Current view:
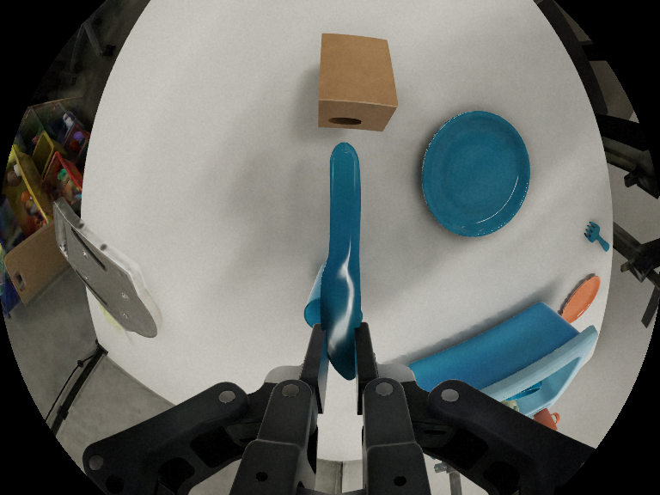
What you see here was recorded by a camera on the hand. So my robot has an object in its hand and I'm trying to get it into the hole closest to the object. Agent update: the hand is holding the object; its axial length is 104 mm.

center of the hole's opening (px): [345, 121]
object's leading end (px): [344, 143]
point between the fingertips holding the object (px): [341, 340]
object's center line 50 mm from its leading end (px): [344, 267]
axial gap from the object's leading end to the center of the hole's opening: 12.6 mm
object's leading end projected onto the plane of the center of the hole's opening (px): [344, 117]

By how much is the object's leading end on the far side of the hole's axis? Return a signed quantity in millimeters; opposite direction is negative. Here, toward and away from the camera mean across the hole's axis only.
-3.3

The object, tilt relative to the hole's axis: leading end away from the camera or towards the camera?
towards

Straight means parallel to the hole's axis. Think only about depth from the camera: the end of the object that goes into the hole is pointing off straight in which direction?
Toward the camera
